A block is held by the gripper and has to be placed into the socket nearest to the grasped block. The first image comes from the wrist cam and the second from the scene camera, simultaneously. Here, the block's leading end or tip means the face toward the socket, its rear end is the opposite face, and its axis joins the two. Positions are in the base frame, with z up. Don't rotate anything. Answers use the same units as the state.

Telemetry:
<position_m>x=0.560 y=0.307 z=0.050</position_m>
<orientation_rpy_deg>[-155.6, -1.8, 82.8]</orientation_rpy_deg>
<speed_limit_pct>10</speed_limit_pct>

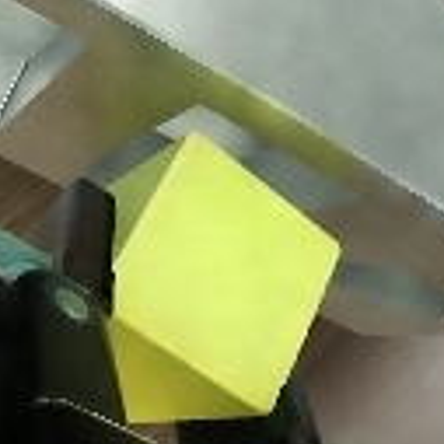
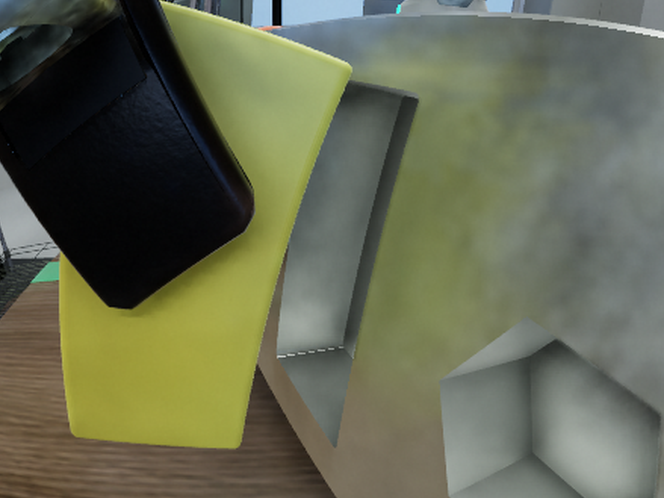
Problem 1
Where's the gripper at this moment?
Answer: x=0.560 y=0.307 z=0.050
